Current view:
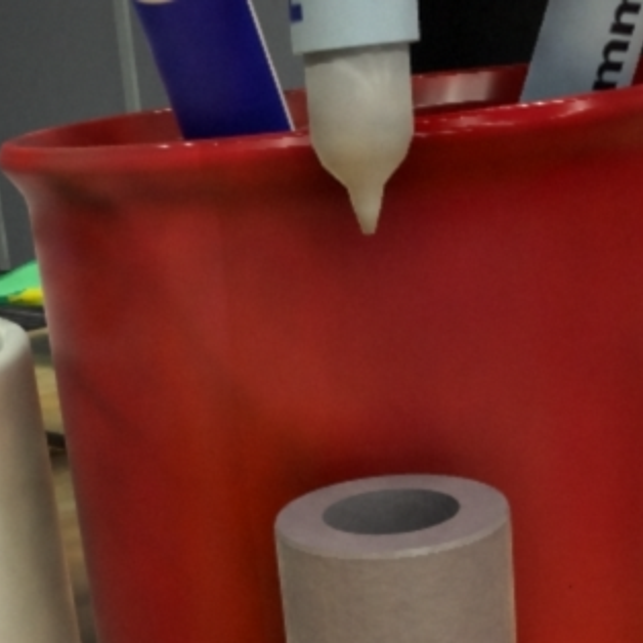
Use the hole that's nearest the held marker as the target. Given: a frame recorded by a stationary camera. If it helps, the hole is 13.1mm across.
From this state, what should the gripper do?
Swing the held marker's top 2.3 degrees toward the camera, pivoting on its bottom. Move the held marker 4.1 mm away from the camera. Then push it straight in.

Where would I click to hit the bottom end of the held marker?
(369, 233)

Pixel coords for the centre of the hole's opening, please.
(390, 510)

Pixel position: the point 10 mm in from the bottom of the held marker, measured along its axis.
(360, 111)

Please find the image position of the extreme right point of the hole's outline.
(459, 504)

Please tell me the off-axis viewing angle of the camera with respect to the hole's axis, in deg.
71.0

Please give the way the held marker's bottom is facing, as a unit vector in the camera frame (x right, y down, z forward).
[0.11, 0.94, 0.33]

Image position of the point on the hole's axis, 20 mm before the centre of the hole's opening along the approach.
(374, 301)

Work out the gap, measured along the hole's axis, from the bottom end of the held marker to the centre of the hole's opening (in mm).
26.6

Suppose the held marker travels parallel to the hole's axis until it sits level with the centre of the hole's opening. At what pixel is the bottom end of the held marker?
(391, 525)

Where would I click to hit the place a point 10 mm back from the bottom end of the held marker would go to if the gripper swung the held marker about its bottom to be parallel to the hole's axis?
(359, 111)

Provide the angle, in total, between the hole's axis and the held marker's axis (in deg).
2.3
